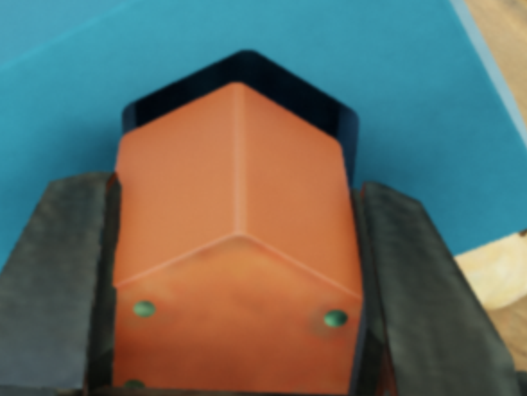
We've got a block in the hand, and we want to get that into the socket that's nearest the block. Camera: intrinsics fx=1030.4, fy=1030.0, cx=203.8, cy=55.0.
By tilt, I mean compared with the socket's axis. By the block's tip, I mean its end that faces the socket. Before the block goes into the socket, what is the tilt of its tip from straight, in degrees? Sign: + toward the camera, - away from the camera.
-3.1°

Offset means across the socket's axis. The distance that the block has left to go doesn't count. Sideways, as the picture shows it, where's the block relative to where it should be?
Too far left

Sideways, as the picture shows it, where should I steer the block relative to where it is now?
Further right

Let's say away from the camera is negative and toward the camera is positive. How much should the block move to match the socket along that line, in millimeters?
+4 mm
